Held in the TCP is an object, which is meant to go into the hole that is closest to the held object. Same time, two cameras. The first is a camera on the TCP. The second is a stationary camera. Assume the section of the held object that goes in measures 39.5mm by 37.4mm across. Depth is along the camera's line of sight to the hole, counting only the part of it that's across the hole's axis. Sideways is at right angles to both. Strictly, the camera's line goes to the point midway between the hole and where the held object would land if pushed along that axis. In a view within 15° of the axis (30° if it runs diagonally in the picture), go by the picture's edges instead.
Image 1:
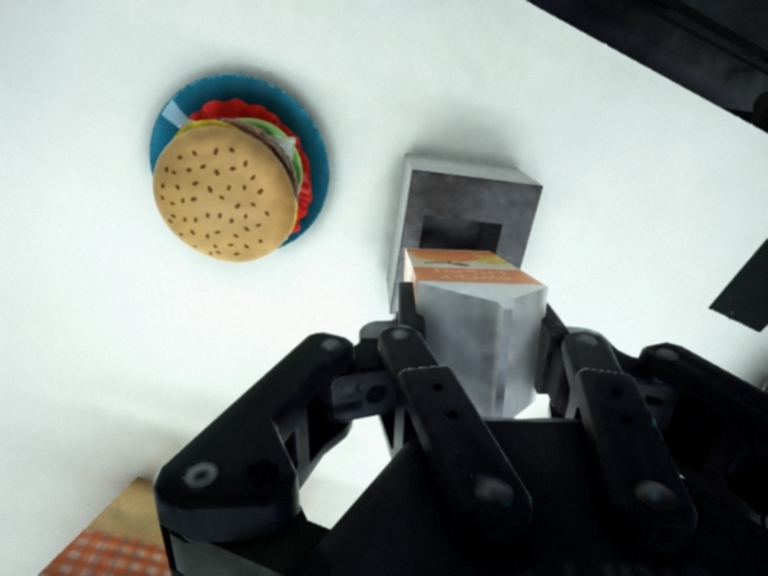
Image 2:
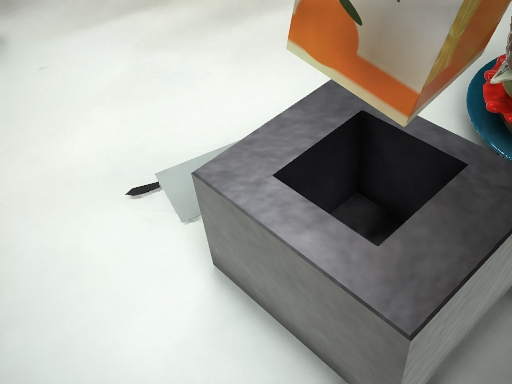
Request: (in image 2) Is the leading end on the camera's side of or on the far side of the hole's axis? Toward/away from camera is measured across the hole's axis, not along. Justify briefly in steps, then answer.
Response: Image 2: leading end at [385, 52], hole at [369, 170]
Image 1: leading end at [445, 288], hole at [456, 255]
Let g be the gap along the axis, d the offset away from image 2's camera, and s the offset to the right in image 2
s ≈ 1.7 mm
In image 2 it looks 31.2 mm out along the axis: 0.72 g + 0.7 d - 0.01 s = 31.2
In image 1 it looks -11.2 mm across the axis (right is positive): -1.0 d - 0.02 s = -11.2
Solving: g = 32.5 mm, d = 11.2 mm
Answer: Far side
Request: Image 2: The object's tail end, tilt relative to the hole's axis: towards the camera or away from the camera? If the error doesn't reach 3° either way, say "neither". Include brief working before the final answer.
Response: Leading end at [385, 52]
10 mm back along its center line: [398, 20]
If it were straight, that would be at [389, 17]
The difference has a component of 1.7 px towards the camera
At about 2.07 px/mm, that's 1.7 / 2.07 = 0.8 mm
Its tail end leans asin(0.8 / 10) = 5° that way, so its leading end points away from the camera
Answer: Towards
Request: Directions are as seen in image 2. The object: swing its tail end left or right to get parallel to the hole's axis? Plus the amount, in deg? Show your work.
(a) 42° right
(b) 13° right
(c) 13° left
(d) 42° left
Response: Leading end at [385, 52]
10 mm back along its center line: [398, 20]
If it were straight, that would be at [389, 17]
The difference has a component of 9.2 px right
At about 4.12 px/mm, that's 9.2 / 4.12 = 2.2 mm
Its tail end leans asin(2.2 / 10) = 13° that way, so its leading end points left
Answer: c
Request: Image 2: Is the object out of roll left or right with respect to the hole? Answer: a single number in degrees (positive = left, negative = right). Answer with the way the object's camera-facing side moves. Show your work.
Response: Across its leading end, its midline runs from [330, 18] to [445, 89]
Matched to the hole, that would run from [334, 15] to [442, 92]
So it's rolled about 5° right
Answer: -5
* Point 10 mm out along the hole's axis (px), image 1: [459, 262]
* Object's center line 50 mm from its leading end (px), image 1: [463, 317]
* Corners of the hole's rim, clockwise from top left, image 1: [424, 215], [503, 224], [486, 292], [412, 284]
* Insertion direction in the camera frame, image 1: [-0.04, -0.43, 0.90]
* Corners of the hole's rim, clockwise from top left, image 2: [272, 175], [362, 109], [468, 164], [377, 247]
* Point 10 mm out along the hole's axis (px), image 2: [371, 144]
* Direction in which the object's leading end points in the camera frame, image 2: [-0.11, 0.59, 0.80]
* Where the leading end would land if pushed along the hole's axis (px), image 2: [377, 145]
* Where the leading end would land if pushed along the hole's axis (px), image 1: [435, 261]
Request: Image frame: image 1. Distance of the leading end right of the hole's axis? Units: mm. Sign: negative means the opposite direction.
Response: -11.3
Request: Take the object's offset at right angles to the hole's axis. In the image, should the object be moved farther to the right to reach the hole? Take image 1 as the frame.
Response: Yes
